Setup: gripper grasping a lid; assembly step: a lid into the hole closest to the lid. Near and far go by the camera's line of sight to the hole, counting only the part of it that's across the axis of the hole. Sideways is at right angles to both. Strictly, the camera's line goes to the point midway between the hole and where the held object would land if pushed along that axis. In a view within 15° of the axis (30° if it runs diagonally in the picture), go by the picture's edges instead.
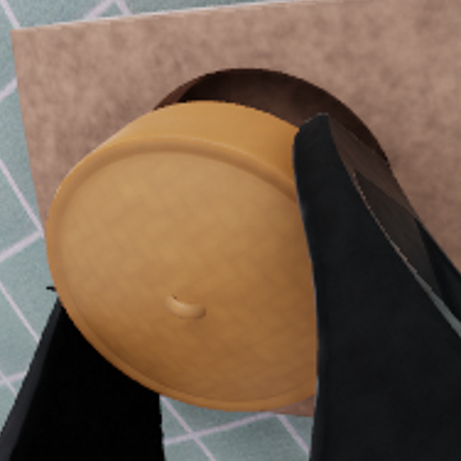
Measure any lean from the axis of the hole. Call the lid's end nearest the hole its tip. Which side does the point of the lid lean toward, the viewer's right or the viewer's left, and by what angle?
The viewer's left, 6°

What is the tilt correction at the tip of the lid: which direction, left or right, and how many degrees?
Right, 6°

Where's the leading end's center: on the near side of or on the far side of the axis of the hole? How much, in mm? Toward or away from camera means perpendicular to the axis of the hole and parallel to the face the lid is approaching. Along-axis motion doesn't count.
Far side, 4.2 mm

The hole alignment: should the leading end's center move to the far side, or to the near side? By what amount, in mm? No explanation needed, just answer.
Near side, 4.2 mm

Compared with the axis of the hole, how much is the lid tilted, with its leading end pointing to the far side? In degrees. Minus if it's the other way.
-2

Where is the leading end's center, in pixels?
[222, 245]

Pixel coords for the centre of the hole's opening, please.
[253, 211]

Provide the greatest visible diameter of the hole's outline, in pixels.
286 px

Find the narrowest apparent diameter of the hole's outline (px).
250 px

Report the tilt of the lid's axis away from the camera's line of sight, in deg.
36 deg

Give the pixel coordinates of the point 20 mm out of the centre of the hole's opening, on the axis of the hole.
[219, 250]

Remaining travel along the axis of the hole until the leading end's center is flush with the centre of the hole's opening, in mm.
11.8 mm

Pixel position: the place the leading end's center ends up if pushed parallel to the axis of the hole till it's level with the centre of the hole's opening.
[242, 223]

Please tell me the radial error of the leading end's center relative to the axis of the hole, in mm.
4.2 mm
